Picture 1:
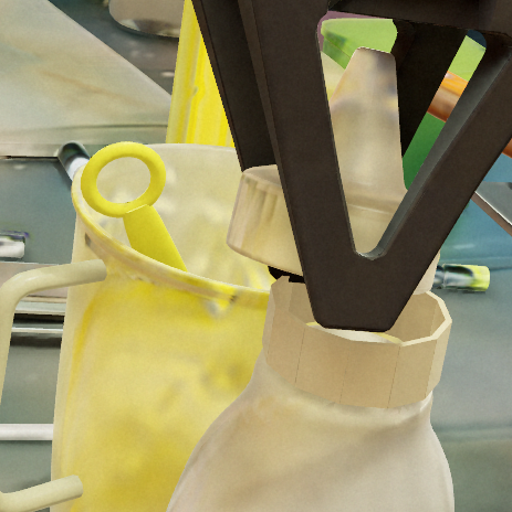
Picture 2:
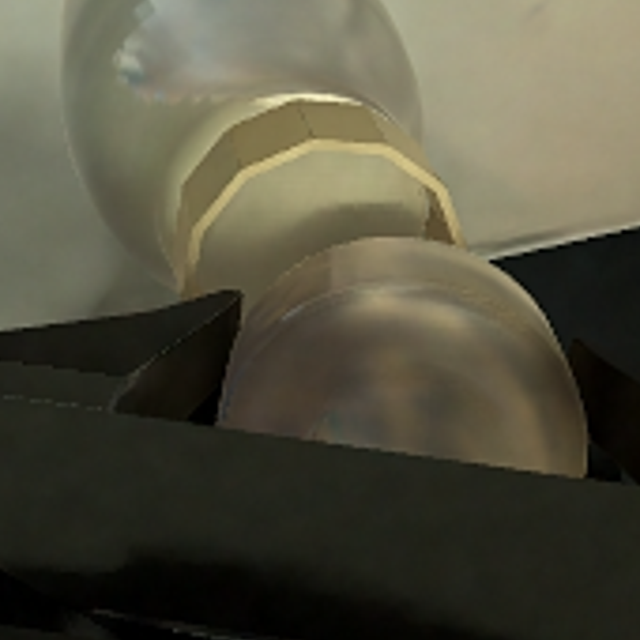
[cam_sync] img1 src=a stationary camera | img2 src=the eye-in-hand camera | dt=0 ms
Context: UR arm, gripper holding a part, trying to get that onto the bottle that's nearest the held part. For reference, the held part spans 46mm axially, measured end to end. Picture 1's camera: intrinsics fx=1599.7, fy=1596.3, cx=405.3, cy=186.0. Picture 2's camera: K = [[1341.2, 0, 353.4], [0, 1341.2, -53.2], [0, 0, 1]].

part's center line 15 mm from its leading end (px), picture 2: [393, 448]
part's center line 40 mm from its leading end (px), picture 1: [366, 77]
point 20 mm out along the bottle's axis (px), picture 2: [358, 355]
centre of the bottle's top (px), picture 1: [361, 303]
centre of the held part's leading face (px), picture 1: [328, 270]
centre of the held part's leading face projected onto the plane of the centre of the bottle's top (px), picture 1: [320, 318]
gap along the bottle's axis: 10.9 mm

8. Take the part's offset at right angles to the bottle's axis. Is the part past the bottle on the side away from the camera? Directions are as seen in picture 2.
Yes

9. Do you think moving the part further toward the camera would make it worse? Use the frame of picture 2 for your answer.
No

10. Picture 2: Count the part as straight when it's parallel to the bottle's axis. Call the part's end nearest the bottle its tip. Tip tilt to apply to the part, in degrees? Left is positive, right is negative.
+12°

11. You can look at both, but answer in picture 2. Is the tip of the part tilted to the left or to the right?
The tip is tilted to the right.
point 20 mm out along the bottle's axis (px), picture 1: [377, 217]
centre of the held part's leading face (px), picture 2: [395, 388]
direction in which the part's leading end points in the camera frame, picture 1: [-0.19, 0.98, 0.07]
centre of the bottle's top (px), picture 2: [327, 273]

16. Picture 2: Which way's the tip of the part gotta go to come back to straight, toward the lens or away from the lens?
Toward

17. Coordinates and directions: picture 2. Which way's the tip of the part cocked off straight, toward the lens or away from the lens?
Away
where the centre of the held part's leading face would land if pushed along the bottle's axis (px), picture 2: [376, 343]
